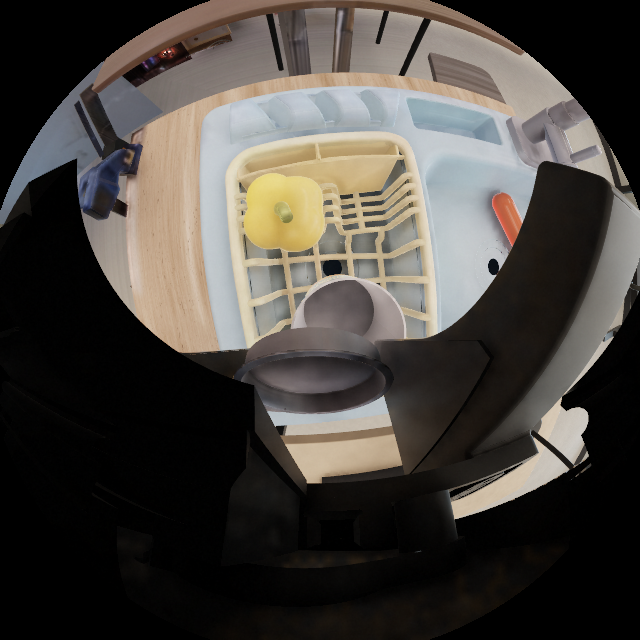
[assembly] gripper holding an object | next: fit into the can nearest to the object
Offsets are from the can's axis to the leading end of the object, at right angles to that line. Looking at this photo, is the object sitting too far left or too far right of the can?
It's sitting too far left.

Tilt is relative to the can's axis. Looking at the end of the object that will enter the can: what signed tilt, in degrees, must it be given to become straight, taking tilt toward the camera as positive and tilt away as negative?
-39°

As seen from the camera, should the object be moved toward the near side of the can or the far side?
near

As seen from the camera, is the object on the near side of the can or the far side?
far
